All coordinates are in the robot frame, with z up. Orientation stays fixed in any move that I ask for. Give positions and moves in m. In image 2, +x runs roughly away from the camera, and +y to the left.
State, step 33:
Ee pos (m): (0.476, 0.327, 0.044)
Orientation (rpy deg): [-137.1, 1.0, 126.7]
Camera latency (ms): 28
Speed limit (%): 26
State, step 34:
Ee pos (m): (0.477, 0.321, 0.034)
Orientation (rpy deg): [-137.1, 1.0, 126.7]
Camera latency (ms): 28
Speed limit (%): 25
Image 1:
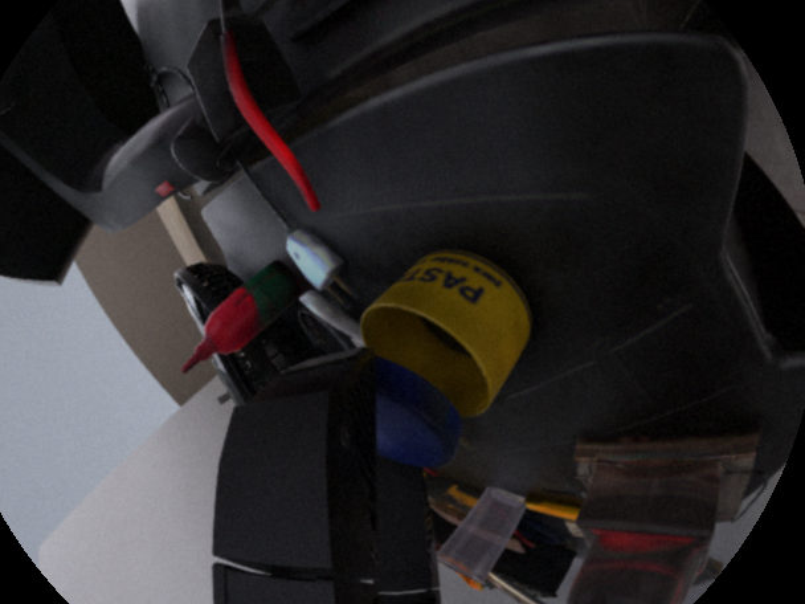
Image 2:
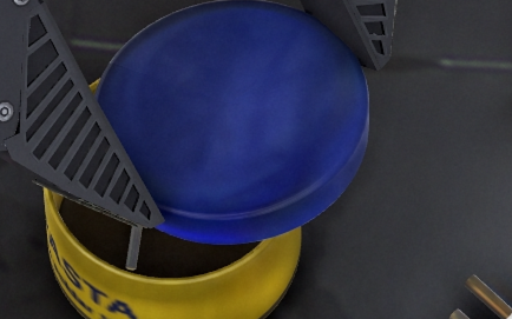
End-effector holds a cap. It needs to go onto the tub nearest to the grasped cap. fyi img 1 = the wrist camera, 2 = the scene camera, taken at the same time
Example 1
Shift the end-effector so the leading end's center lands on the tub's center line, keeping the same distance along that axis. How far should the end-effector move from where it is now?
(0.000, 0.016, 0.000)

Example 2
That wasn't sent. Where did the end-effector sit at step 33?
(0.476, 0.327, 0.044)

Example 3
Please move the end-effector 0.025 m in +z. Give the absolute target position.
(0.477, 0.321, 0.059)
